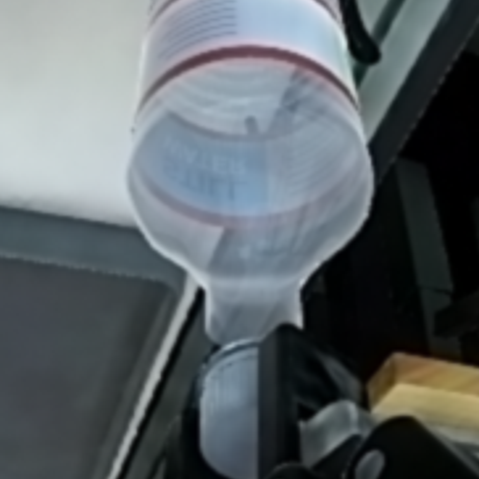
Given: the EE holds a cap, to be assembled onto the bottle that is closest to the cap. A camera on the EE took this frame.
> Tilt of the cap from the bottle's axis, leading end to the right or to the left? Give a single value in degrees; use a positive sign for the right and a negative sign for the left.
-1
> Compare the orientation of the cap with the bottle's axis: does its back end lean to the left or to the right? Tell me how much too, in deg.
1 degree right
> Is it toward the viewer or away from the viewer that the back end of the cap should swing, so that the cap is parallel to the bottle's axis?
Away
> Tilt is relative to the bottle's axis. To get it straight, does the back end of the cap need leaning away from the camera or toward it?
Away from the camera
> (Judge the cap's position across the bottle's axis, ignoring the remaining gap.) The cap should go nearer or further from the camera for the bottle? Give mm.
Further, 11 mm.
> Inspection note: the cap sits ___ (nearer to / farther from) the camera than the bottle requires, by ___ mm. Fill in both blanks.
Nearer to, 11 mm
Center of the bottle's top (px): (252, 285)
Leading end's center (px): (263, 385)
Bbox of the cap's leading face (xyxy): [196, 335, 330, 429]
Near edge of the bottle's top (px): (251, 253)
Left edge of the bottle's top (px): (203, 287)
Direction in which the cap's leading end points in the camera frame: [0.01, -0.71, 0.70]
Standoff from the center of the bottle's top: 35 mm
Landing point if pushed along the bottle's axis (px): (259, 255)
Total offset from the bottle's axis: 11 mm
